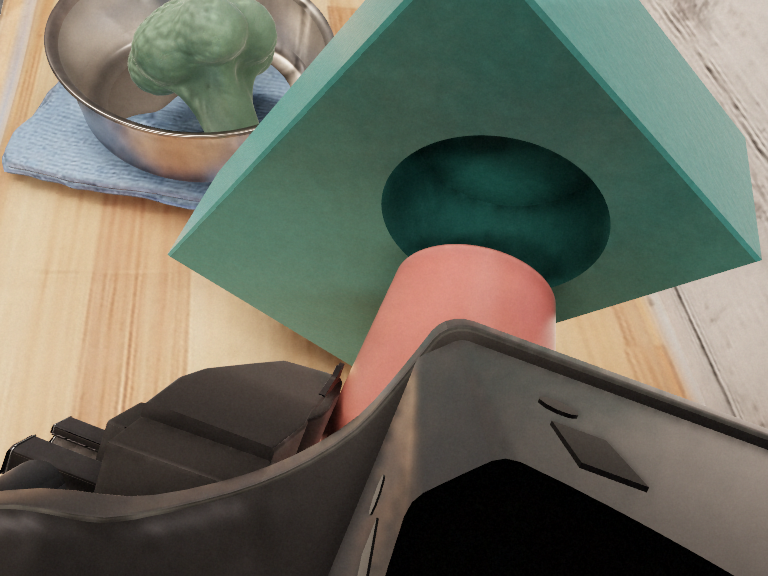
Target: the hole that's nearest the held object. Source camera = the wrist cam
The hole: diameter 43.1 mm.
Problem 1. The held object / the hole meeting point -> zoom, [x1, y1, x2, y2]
[280, 40, 740, 500]
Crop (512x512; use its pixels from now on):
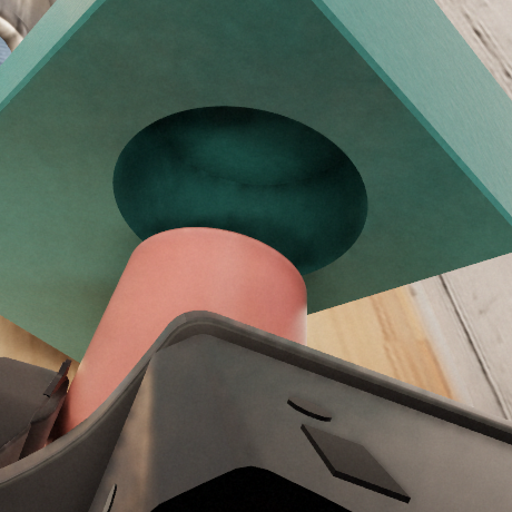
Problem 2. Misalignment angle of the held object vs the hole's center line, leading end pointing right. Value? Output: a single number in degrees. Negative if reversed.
0
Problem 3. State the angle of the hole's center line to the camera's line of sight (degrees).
48°
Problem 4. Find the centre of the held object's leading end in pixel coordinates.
[214, 283]
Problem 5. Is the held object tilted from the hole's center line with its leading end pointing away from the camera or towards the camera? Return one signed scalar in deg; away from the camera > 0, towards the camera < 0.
0
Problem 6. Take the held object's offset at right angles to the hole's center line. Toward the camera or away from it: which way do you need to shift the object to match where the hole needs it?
Toward
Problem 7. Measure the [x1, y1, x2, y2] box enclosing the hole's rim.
[113, 106, 367, 281]
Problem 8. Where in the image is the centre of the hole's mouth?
[233, 207]
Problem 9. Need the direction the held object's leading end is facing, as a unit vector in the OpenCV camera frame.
[0.27, -0.80, 0.54]
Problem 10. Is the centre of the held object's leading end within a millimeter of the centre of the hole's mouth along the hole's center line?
no
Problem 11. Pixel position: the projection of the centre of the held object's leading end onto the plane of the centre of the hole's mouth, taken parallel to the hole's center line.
[221, 252]
